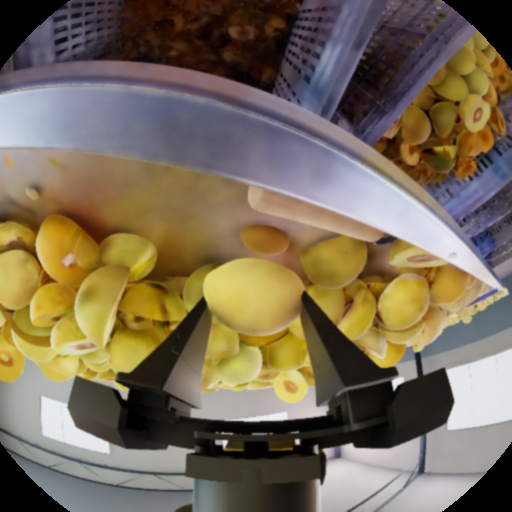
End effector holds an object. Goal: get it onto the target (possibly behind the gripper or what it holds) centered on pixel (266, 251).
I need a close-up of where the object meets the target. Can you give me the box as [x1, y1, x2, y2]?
[150, 210, 320, 380]
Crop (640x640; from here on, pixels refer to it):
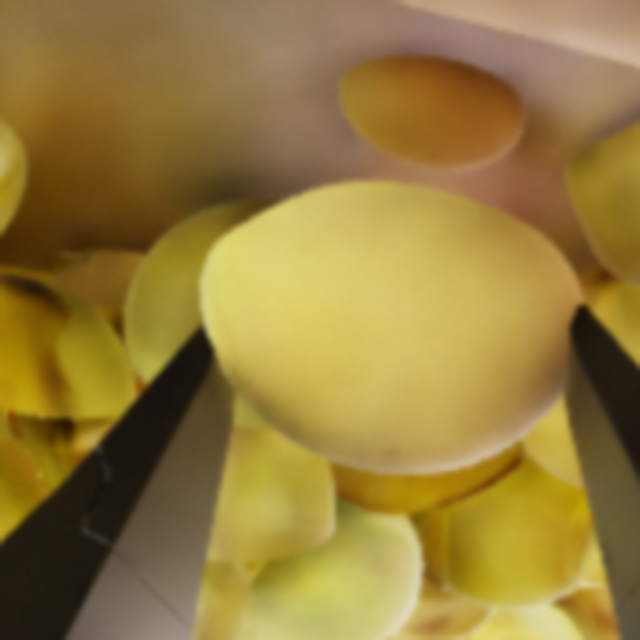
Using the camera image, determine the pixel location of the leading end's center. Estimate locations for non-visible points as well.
(396, 309)
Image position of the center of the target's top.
(437, 157)
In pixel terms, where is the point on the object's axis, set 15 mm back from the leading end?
(399, 380)
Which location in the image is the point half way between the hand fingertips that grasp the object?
(396, 324)
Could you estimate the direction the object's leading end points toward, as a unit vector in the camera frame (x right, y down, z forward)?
[-0.03, -0.69, 0.73]
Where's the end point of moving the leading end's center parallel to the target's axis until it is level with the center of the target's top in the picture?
(389, 161)
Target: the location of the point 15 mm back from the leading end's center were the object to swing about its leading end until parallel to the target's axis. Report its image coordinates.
(400, 391)
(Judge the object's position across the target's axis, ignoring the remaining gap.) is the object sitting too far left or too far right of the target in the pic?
too far left
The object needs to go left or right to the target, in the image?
Right
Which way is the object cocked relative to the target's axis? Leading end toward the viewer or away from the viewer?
Away
